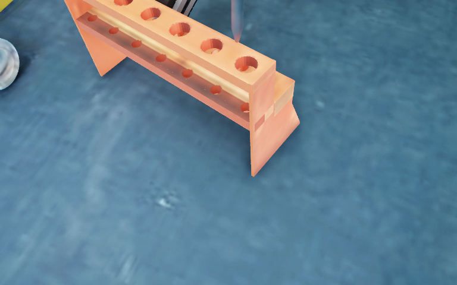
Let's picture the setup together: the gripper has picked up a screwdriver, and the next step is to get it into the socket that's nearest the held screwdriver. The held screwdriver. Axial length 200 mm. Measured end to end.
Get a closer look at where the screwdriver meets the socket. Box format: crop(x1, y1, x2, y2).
crop(180, 0, 290, 110)
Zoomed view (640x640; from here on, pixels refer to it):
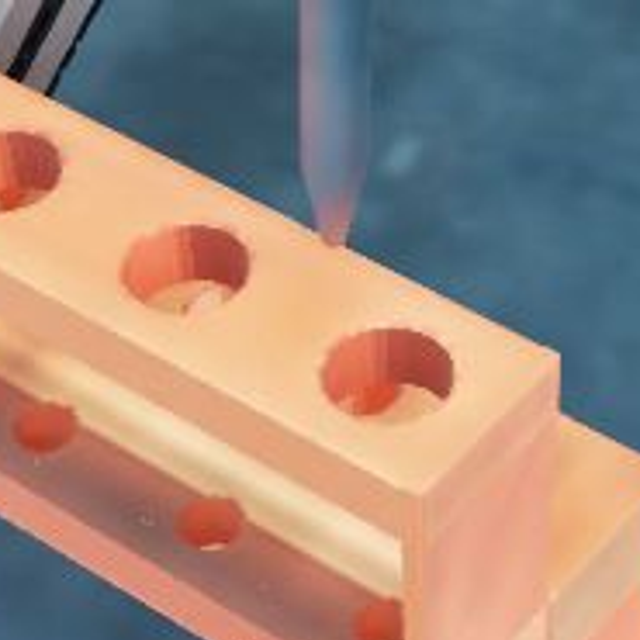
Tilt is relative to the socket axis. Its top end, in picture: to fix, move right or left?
left
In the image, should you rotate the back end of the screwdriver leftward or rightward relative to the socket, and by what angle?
Leftward, 3.3°
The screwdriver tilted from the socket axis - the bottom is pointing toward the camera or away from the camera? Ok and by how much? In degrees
away, 1.5 degrees
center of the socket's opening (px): (388, 372)
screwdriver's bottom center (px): (333, 240)
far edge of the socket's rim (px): (385, 325)
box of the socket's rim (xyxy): [322, 326, 453, 420]
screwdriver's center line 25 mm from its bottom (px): (336, 2)
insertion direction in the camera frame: [0.06, 0.56, 0.83]
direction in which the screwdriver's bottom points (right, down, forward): [0.01, 0.54, 0.84]
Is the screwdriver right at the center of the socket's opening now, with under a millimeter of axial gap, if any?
no
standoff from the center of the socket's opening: 16 mm
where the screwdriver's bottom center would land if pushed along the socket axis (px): (341, 374)
